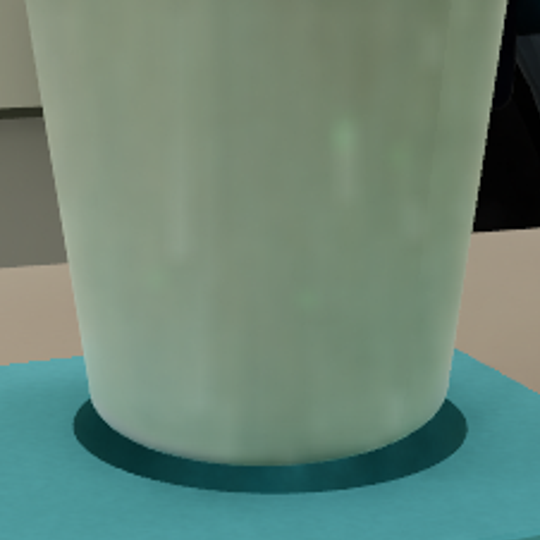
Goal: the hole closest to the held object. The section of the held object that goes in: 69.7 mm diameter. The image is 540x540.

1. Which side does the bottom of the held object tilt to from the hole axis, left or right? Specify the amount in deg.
1 degree right
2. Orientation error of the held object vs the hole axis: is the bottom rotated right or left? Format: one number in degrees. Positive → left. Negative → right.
-1
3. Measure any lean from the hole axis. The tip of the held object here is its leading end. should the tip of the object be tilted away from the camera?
no
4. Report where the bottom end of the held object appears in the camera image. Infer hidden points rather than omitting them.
(268, 393)
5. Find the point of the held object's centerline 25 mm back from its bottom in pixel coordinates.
(267, 255)
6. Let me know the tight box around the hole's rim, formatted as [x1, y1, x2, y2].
[73, 360, 467, 493]
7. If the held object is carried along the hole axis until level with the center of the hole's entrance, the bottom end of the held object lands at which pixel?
(267, 418)
